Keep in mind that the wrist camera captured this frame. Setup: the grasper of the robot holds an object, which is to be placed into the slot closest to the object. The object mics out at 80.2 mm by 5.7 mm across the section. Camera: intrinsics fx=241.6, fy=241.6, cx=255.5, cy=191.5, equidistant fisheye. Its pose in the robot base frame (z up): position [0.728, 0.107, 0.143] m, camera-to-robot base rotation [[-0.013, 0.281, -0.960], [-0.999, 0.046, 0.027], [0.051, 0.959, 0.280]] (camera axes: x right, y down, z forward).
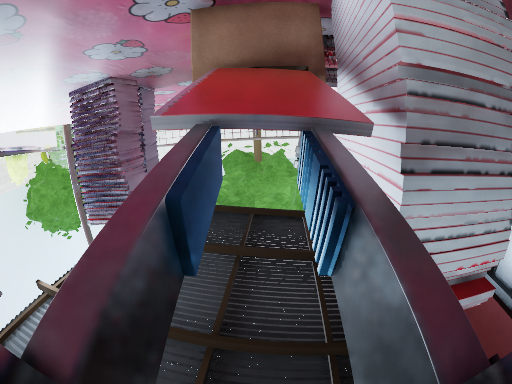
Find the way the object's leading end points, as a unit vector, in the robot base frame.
[-0.94, -0.02, -0.34]
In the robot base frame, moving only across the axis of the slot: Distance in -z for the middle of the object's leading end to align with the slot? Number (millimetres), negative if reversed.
0.6
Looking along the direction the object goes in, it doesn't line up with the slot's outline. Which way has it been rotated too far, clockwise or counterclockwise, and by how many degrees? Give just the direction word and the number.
clockwise 5
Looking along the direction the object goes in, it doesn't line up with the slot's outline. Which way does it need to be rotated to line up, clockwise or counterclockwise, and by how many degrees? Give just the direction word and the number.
counterclockwise 5
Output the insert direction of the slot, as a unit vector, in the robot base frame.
[-1.00, 0.00, 0.00]
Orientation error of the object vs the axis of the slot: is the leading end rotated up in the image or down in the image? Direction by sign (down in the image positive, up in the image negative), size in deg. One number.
-20
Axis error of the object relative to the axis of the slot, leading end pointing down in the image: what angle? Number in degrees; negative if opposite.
-20
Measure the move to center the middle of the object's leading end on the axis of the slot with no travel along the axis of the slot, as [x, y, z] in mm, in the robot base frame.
[0.0, 1.5, -0.6]
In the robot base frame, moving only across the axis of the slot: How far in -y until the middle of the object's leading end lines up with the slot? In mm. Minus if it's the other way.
-1.5
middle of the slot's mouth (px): x=259, y=71
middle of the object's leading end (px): x=261, y=71
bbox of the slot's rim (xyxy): [209, 65, 308, 80]
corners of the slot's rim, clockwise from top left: x=209, y=70, x=308, y=65, x=308, y=76, x=210, y=80
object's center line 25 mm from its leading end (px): x=261, y=75
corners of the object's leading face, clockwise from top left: x=213, y=68, x=309, y=71, x=308, y=77, x=213, y=74
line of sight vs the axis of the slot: 12 deg
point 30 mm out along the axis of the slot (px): x=259, y=63
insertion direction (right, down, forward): [0.01, -0.28, 0.96]
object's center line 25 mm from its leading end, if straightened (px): x=261, y=64
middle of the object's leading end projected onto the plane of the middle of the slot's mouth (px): x=261, y=72
